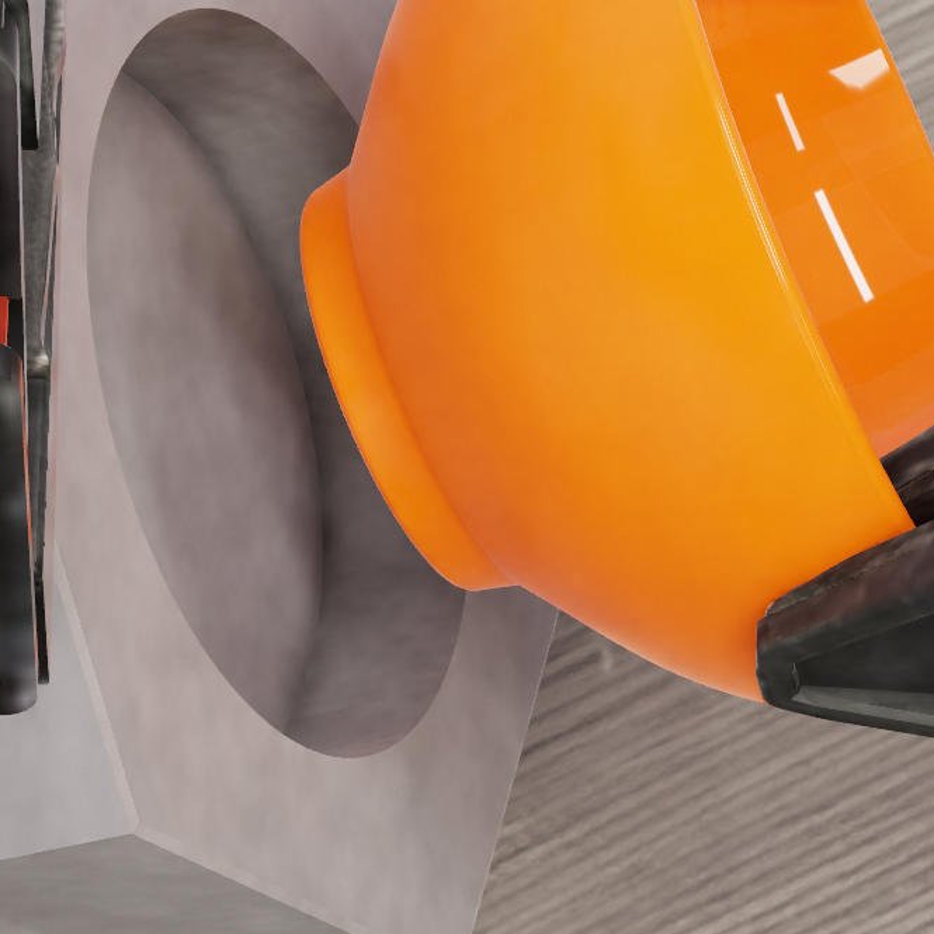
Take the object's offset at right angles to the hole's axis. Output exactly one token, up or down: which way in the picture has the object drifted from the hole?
down
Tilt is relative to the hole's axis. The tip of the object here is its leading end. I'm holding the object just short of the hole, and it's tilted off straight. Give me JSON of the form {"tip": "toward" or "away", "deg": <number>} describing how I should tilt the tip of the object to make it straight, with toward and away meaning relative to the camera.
{"tip": "away", "deg": 11}
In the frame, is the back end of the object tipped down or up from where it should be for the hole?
up
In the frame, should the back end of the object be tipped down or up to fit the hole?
down
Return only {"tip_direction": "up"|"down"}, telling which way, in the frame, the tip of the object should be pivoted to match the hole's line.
{"tip_direction": "up"}
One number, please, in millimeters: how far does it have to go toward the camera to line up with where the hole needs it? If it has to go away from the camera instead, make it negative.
-4.6 mm
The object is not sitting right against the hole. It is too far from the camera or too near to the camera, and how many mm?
Too near to the camera, by 4.6 mm.
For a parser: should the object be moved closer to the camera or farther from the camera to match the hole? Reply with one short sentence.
It should be moved farther from the camera.
